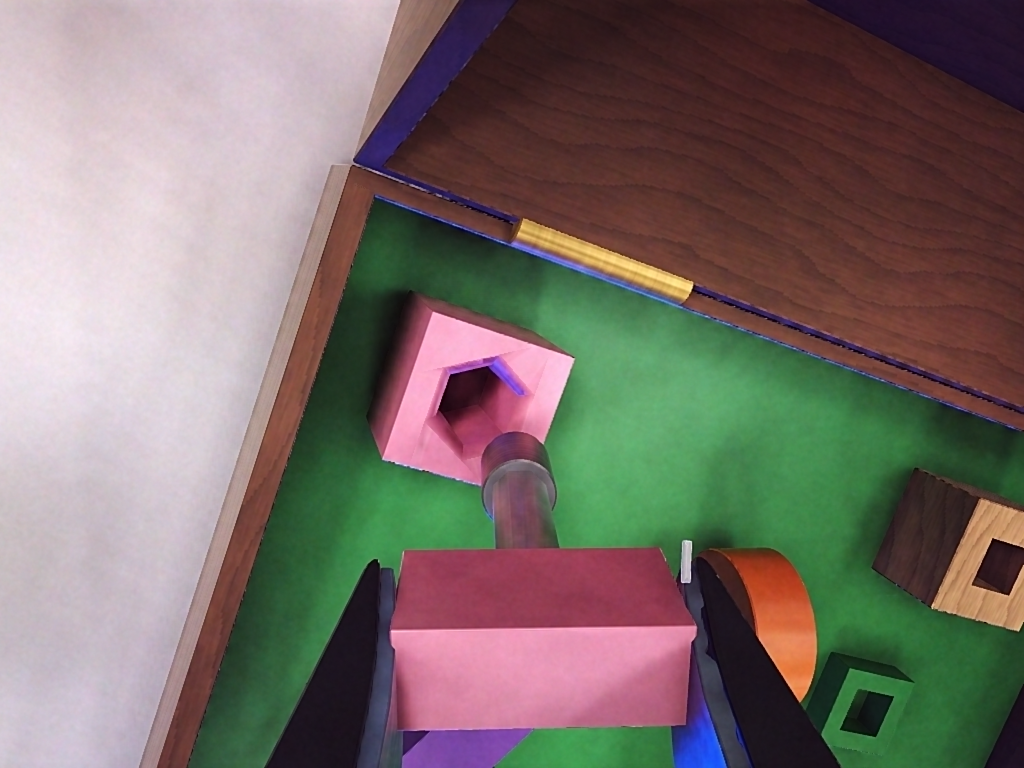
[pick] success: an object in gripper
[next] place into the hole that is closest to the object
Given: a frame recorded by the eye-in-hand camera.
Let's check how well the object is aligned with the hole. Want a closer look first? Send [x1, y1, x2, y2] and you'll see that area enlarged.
[330, 270, 690, 630]
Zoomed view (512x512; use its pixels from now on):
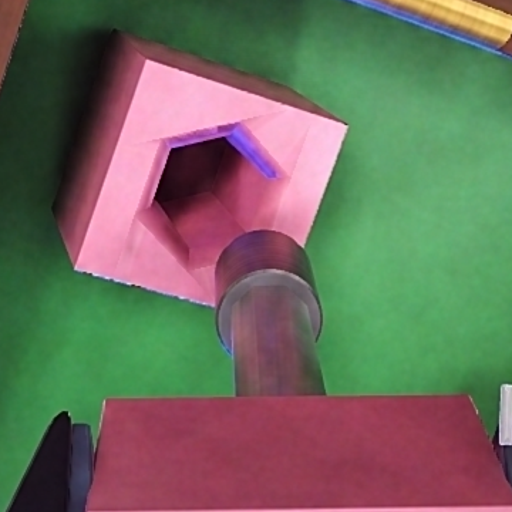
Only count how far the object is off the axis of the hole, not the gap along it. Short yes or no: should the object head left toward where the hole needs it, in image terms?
Yes
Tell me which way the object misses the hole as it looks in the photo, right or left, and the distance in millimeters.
Right, 4.7 millimeters
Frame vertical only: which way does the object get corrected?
Toward the top
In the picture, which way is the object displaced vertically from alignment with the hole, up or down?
Down
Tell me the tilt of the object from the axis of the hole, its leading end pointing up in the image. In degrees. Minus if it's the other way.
1
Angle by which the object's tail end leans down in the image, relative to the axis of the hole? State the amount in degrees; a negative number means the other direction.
1
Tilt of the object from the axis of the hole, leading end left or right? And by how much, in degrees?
right, 12°
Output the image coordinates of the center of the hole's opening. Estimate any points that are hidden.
(213, 196)
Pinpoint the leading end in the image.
(263, 275)
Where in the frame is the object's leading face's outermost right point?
(312, 274)
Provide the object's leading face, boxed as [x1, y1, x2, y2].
[214, 228, 312, 321]
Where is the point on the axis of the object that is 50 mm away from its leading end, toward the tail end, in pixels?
(292, 494)
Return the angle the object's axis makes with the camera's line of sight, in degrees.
20°
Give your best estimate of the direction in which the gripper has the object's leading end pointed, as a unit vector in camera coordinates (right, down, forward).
[-0.04, -0.26, 0.97]
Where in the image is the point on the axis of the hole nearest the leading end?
(223, 208)
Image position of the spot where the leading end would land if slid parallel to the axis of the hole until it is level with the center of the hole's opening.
(252, 262)
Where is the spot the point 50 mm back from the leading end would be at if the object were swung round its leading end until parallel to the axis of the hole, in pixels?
(426, 474)
